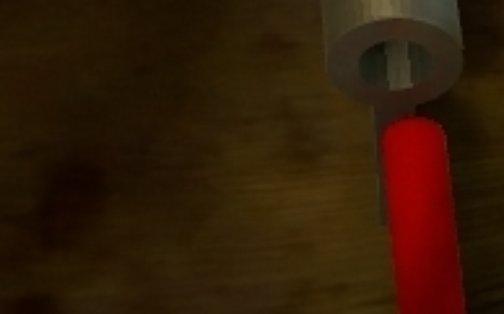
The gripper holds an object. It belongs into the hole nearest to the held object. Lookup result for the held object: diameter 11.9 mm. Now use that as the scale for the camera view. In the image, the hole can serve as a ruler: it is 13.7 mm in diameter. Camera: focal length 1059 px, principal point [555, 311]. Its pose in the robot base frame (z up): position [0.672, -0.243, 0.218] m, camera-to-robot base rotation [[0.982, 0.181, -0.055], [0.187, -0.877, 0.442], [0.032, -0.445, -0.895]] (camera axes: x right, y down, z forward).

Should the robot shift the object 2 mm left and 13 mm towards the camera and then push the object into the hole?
No. Swing the object's tail end 10 degrees towards the camera, pivoting on its leading end. Then make that move, and guide it straight in.

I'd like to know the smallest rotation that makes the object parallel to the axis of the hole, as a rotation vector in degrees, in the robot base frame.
[-10, -3, 0]

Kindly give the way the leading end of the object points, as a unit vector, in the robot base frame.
[-0.32, 0.93, 0.18]

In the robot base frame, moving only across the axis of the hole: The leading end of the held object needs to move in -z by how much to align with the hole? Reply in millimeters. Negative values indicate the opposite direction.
-13

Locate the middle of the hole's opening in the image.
[395, 65]

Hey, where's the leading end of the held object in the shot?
[412, 126]

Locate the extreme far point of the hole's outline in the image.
[398, 89]

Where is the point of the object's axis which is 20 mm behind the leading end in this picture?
[422, 223]

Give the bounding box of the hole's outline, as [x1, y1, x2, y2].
[357, 39, 433, 89]

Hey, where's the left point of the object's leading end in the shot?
[382, 128]

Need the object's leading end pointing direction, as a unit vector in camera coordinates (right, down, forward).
[-0.13, -0.95, 0.27]

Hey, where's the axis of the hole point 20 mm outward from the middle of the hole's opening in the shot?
[405, 156]

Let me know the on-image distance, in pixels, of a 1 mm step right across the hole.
5.6

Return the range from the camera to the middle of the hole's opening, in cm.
19.9 cm

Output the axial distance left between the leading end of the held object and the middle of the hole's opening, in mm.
4

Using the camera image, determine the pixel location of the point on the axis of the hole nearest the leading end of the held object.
[397, 82]

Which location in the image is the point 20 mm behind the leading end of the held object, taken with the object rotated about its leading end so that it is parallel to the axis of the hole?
[422, 214]

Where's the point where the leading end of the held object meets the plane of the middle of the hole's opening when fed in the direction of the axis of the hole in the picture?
[410, 109]
